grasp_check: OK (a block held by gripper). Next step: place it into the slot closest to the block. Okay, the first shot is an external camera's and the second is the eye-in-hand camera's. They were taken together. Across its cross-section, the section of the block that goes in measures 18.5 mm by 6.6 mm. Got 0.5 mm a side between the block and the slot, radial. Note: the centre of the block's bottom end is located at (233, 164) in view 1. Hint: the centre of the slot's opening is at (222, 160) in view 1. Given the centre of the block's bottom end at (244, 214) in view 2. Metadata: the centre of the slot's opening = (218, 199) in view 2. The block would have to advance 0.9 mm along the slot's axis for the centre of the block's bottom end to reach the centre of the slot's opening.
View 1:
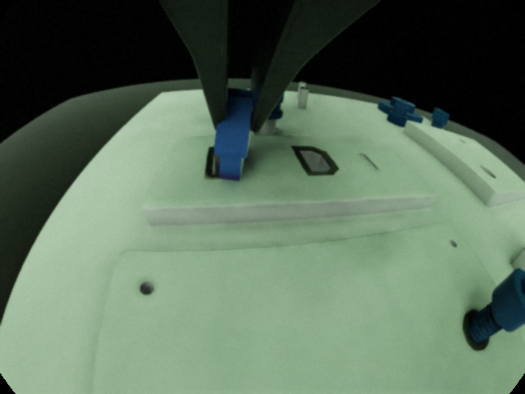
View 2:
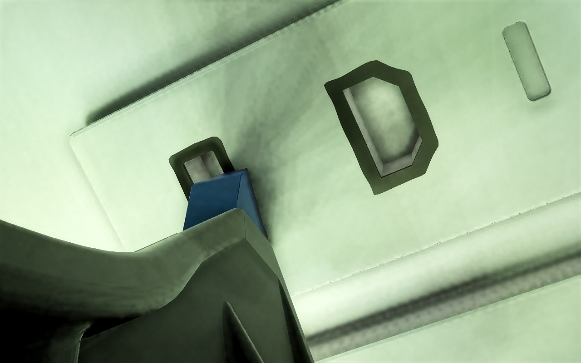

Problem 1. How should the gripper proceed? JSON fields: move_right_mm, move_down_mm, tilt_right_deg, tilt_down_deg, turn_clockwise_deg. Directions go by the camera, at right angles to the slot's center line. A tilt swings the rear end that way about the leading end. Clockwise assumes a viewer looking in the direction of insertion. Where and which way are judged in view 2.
{"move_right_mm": -5.6, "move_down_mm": -2.6, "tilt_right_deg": -4, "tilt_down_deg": -1, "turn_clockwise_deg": -11}
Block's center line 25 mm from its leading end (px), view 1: (239, 95)
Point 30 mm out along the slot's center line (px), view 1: (222, 79)
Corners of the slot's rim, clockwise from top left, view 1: (214, 149), (232, 148), (233, 174), (211, 174)
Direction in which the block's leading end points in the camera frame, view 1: [-0.13, 0.75, 0.65]
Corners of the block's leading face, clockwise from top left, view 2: (216, 175), (247, 167), (271, 253), (240, 259)
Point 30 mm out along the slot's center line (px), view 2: (163, 251)
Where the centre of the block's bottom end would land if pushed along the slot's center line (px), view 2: (245, 213)
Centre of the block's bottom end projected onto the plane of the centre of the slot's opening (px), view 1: (233, 166)
